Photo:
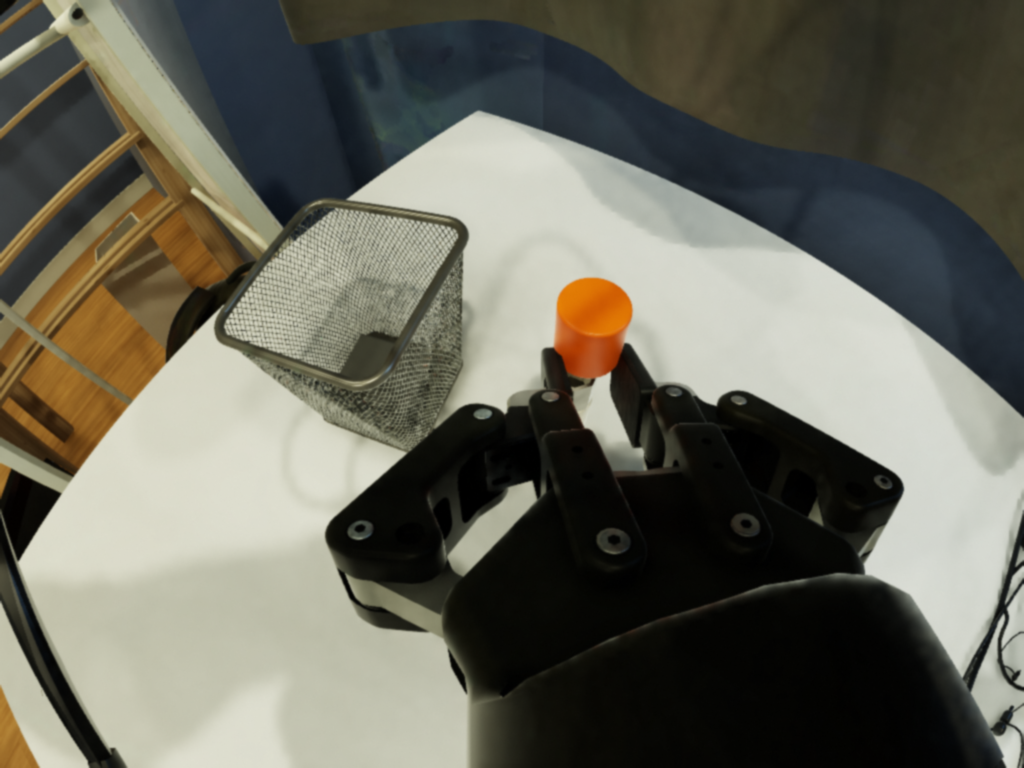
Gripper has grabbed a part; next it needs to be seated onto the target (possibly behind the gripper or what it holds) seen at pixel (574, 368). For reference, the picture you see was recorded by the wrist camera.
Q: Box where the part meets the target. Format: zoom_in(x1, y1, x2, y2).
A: zoom_in(520, 280, 650, 410)
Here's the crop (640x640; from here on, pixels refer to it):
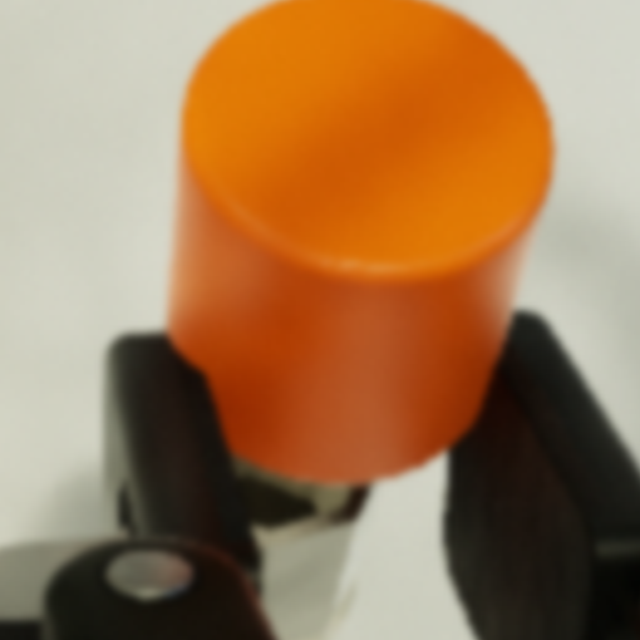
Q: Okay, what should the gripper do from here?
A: Shift the part 0.003 m left and 0.001 m toward the camera. Then guide it straight on.
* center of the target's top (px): (269, 437)
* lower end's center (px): (329, 347)
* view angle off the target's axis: 31 degrees
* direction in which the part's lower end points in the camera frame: [0.03, 0.49, 0.87]
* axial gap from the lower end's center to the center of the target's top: 0.012 m
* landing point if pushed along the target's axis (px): (312, 433)
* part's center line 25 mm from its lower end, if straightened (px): (369, 139)
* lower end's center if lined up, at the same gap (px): (284, 351)
